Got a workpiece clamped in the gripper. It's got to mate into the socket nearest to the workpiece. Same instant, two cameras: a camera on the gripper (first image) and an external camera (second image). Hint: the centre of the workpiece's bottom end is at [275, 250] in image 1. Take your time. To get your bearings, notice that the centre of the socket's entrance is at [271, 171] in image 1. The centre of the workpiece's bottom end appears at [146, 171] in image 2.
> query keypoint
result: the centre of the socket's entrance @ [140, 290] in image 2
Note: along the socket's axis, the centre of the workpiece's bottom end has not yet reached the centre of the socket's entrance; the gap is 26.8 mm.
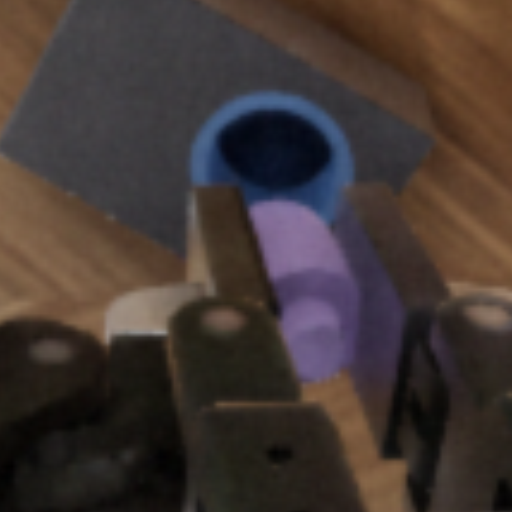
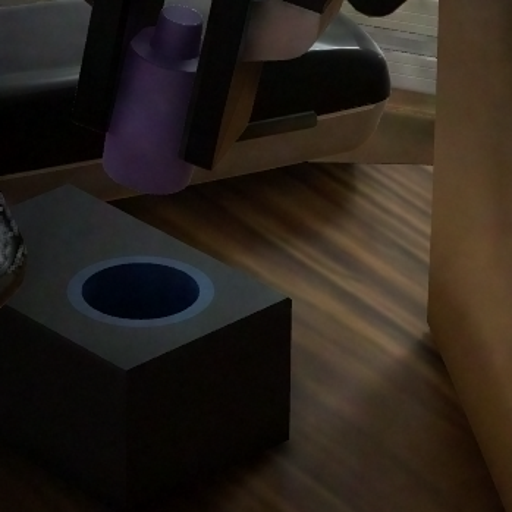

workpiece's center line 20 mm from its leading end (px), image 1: [298, 309]
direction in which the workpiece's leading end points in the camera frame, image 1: [0.06, -0.36, 0.93]
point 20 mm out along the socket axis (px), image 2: [140, 196]
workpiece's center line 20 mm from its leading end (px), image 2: [167, 78]
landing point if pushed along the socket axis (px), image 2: [146, 298]
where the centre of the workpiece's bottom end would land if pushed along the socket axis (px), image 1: [283, 186]
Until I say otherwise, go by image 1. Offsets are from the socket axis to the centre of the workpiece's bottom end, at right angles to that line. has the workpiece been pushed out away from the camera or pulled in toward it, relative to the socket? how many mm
pushed out away from the camera, 2 mm
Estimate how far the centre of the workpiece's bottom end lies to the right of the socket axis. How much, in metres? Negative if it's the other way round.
0.002
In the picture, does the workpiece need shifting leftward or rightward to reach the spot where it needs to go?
It needs shifting leftward.
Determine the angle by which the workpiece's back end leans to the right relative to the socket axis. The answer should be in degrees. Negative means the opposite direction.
11
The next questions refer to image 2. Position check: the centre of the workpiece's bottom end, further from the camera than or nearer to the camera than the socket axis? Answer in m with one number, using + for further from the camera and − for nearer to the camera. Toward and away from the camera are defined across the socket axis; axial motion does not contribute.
-0.003
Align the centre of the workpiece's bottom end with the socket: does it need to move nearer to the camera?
no
